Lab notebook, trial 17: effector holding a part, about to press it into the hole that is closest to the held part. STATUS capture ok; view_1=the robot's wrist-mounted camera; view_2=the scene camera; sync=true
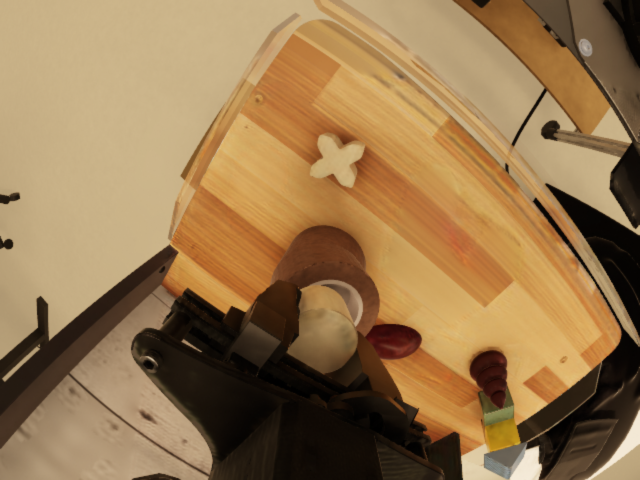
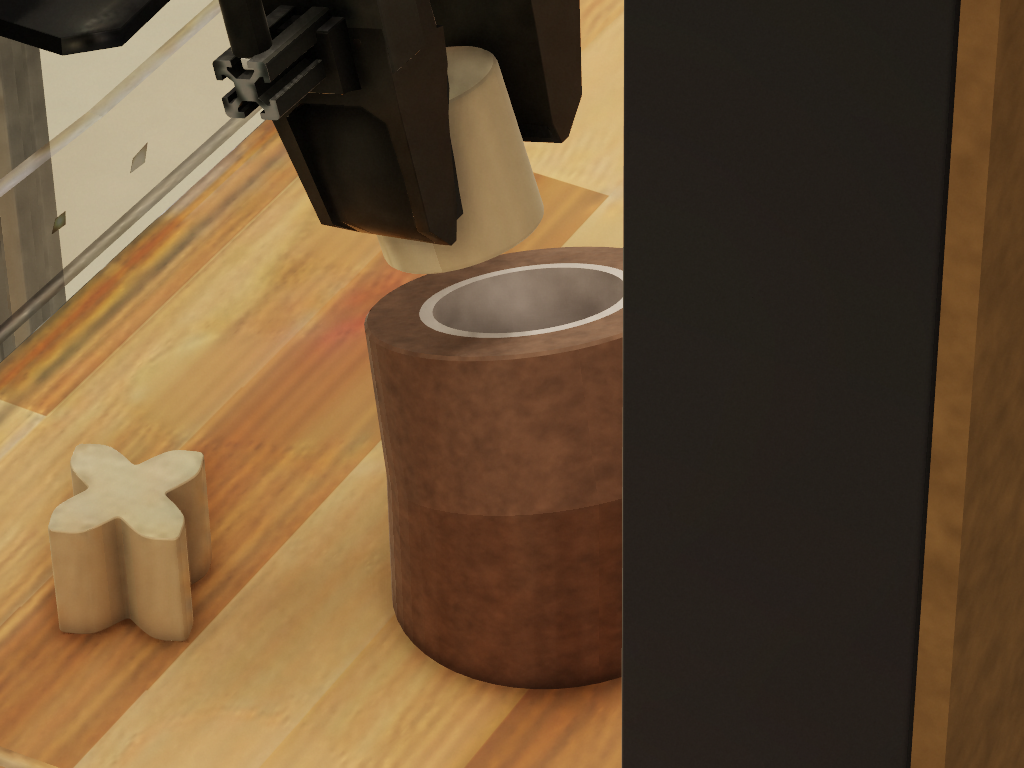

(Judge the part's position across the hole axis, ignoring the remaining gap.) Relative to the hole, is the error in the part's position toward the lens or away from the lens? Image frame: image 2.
Toward the lens

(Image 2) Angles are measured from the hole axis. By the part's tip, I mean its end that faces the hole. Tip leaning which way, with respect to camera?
Away from the camera.

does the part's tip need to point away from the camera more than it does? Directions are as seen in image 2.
no

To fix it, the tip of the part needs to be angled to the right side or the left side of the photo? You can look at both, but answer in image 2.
It needs to be angled to the left side.

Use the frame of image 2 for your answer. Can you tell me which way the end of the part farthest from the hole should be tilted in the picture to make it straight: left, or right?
Right

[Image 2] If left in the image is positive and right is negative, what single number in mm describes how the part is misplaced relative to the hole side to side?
+10 mm
